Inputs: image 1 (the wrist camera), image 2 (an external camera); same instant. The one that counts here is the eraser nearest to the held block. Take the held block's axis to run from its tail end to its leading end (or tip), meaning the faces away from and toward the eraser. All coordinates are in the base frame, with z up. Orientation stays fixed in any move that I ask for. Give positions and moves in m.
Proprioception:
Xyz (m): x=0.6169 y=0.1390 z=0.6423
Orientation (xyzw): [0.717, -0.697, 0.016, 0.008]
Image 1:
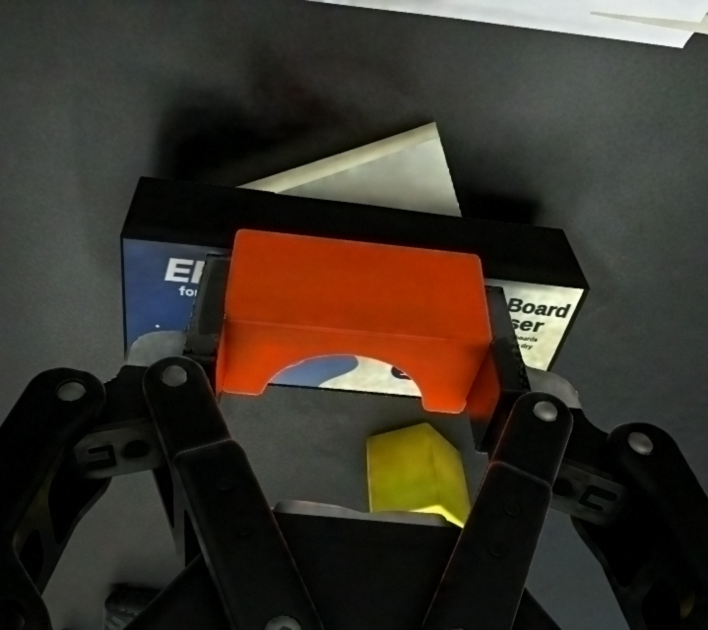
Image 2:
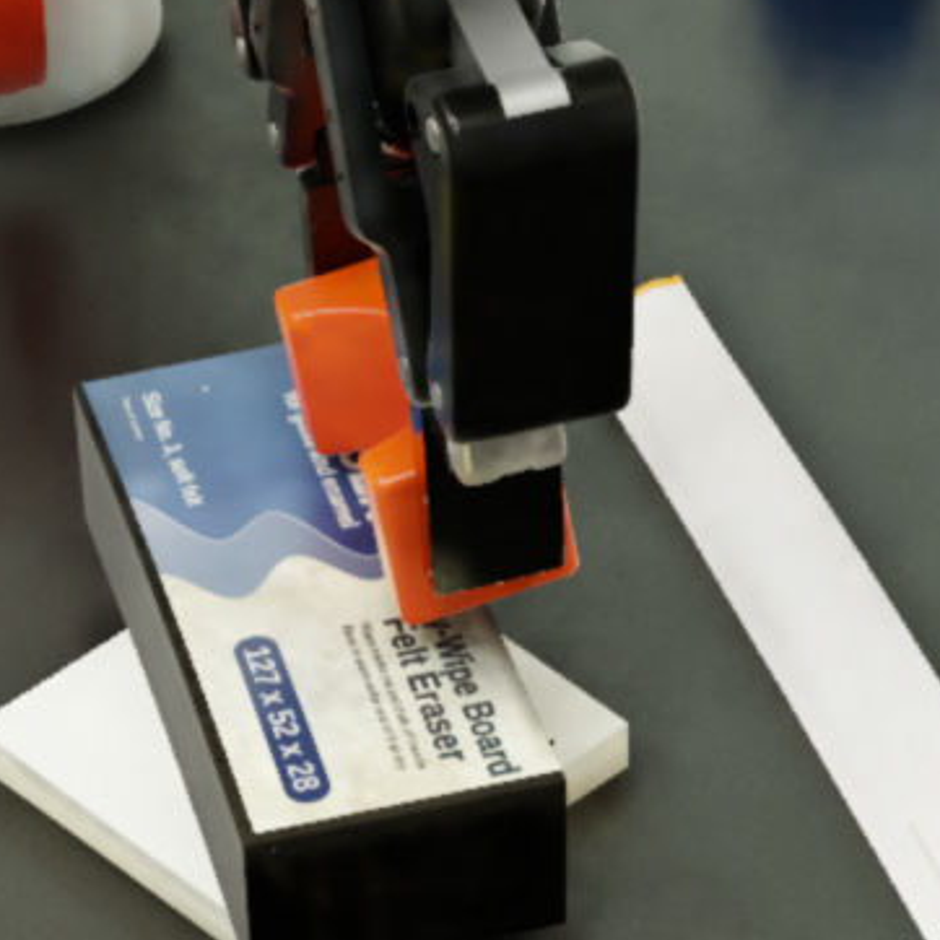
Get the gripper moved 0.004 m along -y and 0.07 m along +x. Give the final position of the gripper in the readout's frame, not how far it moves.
x=0.6869 y=0.1350 z=0.6423
